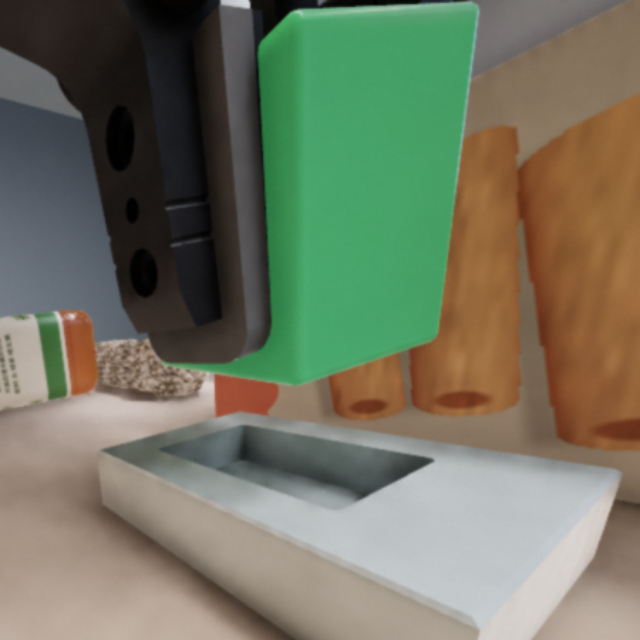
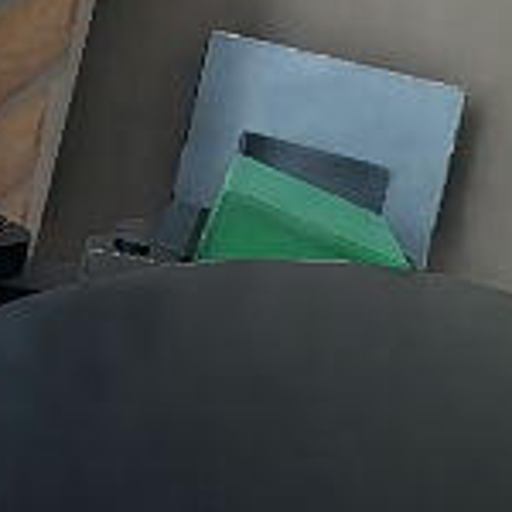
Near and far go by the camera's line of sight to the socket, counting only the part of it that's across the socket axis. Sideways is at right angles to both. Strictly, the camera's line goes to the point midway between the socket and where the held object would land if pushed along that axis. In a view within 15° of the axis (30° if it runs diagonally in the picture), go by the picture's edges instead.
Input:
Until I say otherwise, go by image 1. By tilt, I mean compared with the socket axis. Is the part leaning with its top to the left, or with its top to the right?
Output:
Top to the left
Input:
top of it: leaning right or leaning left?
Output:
left
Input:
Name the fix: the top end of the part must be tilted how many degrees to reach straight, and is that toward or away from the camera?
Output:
6.4 degrees away from the camera
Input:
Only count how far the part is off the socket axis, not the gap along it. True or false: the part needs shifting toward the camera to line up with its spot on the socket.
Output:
True
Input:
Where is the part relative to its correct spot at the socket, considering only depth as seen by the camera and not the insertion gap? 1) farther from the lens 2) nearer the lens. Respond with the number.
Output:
1
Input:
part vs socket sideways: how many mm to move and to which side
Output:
1.3 mm, right
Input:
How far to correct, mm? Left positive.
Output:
-1.3 mm
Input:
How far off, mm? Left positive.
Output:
1.3 mm
